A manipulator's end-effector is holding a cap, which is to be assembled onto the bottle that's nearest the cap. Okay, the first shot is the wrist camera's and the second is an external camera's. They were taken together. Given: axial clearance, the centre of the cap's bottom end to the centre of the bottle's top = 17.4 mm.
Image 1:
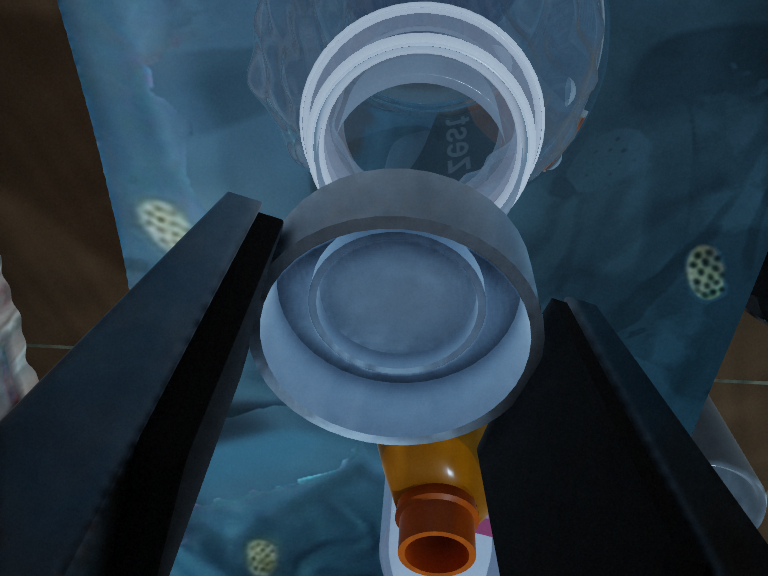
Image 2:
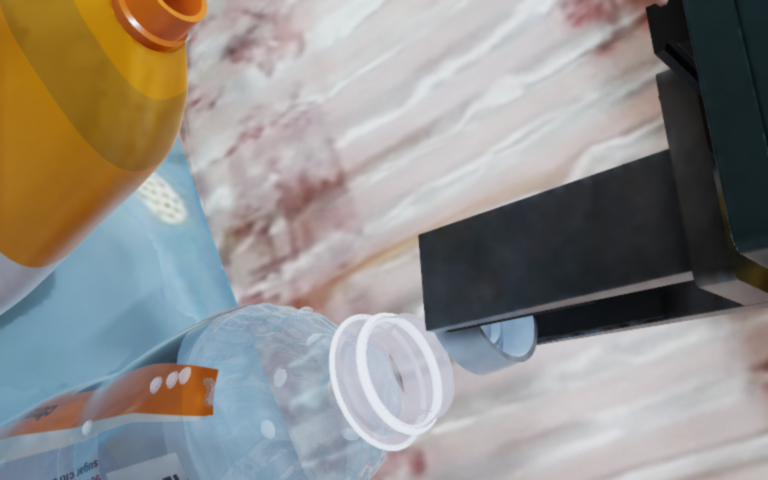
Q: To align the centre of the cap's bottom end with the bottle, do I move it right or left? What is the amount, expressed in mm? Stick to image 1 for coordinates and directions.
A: 1.6 mm right
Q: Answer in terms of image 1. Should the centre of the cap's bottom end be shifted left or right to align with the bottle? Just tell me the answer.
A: right
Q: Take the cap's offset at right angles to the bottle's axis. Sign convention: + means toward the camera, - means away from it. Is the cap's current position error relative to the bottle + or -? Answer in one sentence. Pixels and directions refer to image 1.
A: The error is -.
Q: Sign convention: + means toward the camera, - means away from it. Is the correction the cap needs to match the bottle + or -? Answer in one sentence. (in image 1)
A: The correction is +.
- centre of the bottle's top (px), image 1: (418, 171)
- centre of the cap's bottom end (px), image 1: (398, 285)
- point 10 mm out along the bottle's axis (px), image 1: (416, 204)
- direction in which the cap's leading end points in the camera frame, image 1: [0.06, -0.58, 0.81]
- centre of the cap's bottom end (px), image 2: (462, 314)
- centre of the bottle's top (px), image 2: (420, 364)
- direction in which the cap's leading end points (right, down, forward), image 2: [-0.73, 0.40, 0.55]
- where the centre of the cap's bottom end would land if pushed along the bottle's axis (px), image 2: (412, 335)
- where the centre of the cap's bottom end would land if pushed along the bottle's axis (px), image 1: (403, 219)
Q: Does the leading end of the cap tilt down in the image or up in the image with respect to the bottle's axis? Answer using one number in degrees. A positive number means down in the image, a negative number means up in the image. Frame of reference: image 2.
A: 0
